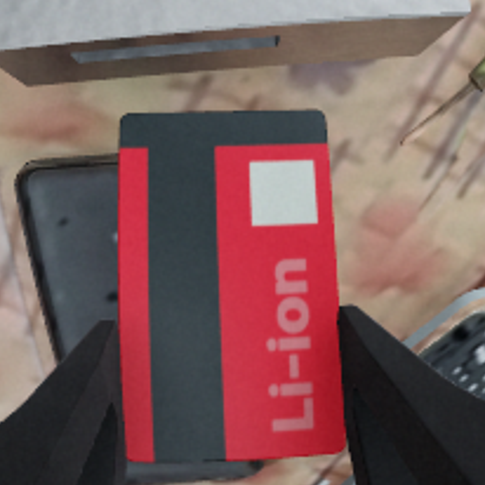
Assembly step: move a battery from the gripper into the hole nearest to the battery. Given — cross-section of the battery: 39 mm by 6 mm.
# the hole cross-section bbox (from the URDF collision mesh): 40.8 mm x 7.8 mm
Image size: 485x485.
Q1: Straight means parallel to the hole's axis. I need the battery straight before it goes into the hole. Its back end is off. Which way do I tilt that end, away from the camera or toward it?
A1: Away from the camera.

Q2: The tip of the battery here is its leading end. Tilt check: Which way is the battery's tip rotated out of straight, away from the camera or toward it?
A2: The tip is rotated 10° away from the camera.

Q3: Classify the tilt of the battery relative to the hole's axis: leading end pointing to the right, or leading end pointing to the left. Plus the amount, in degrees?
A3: 3 degrees right

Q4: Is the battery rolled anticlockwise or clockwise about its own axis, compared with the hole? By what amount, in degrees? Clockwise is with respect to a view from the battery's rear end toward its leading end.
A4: 1 degree clockwise

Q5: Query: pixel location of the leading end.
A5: (222, 115)

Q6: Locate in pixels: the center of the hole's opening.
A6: (175, 49)

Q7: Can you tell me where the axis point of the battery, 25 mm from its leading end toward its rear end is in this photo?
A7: (226, 246)

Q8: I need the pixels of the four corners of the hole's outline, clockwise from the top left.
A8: (69, 53), (281, 35), (277, 46), (78, 63)

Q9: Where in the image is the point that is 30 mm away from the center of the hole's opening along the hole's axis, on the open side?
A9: (187, 203)

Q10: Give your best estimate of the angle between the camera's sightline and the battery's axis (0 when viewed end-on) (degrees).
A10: 71

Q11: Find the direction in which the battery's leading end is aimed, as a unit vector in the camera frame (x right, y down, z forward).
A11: [-0.04, -0.95, 0.32]

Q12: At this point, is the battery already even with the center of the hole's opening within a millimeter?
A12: no

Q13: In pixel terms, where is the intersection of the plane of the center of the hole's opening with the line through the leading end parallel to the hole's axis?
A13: (216, 46)
